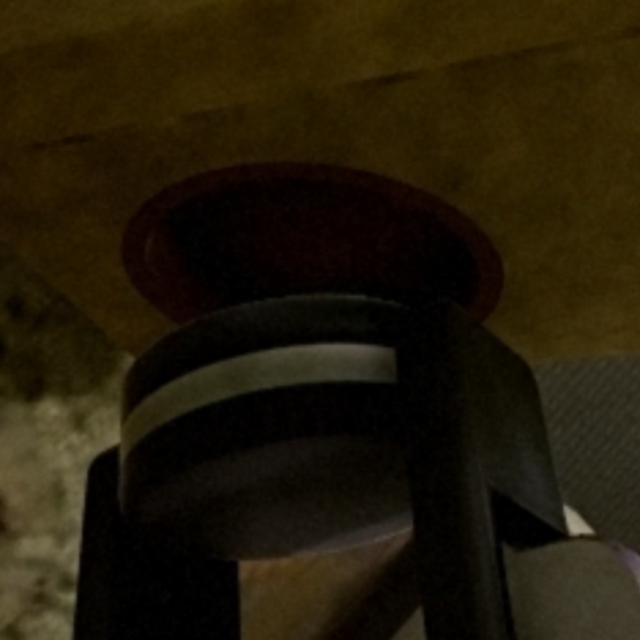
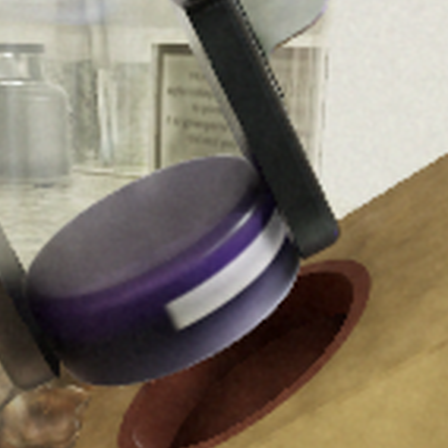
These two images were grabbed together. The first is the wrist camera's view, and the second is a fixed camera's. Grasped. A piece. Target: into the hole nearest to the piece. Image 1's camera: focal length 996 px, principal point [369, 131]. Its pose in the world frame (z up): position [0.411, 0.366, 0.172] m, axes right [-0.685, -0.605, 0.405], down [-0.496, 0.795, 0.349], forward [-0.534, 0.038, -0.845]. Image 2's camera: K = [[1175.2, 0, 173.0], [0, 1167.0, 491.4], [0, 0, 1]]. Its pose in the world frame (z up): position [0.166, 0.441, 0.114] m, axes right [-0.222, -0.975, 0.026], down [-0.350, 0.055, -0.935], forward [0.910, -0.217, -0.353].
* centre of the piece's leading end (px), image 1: [293, 379]
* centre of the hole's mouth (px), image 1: [312, 278]
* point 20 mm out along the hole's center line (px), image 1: [295, 430]
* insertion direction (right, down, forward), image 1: [0.06, -0.77, 0.63]
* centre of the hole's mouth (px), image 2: [238, 358]
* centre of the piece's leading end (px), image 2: [180, 306]
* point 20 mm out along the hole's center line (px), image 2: [163, 261]
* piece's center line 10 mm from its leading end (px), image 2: [151, 252]
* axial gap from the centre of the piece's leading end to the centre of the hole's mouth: 12.9 mm
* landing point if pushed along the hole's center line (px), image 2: [228, 368]
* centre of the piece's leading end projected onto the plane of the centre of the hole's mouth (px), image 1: [304, 285]

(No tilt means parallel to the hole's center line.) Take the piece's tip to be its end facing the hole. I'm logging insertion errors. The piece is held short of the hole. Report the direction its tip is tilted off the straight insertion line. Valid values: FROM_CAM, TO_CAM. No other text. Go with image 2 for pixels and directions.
FROM_CAM

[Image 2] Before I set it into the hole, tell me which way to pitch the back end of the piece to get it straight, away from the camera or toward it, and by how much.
Away from the camera by 7.4°

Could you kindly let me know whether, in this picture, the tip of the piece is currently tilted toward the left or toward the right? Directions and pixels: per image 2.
The tip is tilted toward the left.

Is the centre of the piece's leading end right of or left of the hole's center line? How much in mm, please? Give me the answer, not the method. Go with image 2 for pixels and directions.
left, 2.1 mm

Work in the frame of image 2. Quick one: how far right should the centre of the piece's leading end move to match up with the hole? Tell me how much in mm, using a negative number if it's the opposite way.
2.1

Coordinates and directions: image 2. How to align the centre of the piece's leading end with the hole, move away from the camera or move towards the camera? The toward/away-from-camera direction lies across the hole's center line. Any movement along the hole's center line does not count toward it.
away
